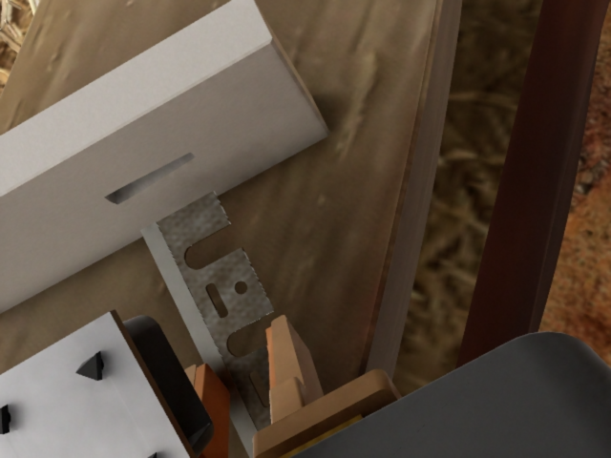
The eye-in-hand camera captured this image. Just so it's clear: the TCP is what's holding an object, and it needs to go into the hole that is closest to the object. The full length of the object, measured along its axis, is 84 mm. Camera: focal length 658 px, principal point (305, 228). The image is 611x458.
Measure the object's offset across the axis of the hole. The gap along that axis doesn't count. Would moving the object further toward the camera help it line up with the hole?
No

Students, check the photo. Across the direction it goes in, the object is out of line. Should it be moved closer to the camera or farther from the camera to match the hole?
Farther

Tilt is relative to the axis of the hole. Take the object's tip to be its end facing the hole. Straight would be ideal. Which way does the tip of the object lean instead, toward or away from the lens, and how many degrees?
Toward the lens, 13°

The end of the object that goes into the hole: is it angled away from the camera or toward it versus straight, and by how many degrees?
Toward the camera, 13°

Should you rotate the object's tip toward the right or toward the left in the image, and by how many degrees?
Toward the right, 5°

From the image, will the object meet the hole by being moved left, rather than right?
Yes

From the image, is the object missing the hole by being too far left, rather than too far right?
No
